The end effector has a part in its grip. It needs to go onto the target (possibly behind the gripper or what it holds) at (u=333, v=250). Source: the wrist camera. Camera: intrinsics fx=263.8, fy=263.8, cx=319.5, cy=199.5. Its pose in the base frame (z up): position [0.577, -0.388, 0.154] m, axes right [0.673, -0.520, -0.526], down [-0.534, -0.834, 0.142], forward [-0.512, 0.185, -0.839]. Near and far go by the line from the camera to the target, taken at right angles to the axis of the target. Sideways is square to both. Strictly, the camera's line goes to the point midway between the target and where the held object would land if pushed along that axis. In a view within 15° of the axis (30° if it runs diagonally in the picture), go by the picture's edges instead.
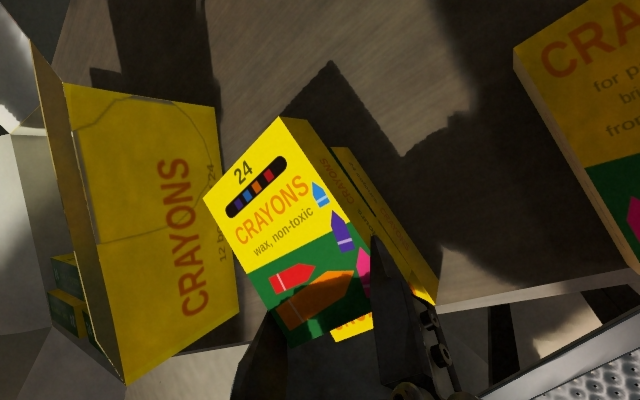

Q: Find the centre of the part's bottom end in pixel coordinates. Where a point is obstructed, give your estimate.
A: (311, 224)

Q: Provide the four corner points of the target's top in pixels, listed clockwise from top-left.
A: (260, 210), (330, 146), (436, 305), (335, 342)

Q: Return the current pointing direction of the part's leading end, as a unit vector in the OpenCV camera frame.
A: [0.45, -0.13, 0.89]

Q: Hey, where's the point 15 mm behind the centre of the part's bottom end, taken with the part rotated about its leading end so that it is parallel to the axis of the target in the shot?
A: (295, 230)

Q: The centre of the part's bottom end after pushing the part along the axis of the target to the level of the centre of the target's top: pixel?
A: (315, 222)

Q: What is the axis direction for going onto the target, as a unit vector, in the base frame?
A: [0.00, 0.00, -1.00]

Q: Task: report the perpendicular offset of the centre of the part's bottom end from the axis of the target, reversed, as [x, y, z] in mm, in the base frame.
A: [0.4, -19.1, 0.0]

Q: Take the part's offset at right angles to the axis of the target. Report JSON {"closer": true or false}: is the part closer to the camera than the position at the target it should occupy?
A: {"closer": false}

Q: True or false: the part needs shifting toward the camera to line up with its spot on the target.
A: True

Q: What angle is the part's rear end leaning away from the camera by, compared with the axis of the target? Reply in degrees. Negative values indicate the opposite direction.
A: -5

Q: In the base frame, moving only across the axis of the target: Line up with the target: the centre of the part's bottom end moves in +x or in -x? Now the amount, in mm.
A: 0.4 mm +x

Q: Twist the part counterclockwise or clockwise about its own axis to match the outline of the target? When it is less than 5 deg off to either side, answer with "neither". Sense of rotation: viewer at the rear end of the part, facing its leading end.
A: neither

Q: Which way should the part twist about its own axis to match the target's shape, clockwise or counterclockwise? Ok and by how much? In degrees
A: 1 deg clockwise

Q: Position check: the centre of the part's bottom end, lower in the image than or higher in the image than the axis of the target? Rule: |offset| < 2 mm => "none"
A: Higher

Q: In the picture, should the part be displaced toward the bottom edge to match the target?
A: Yes
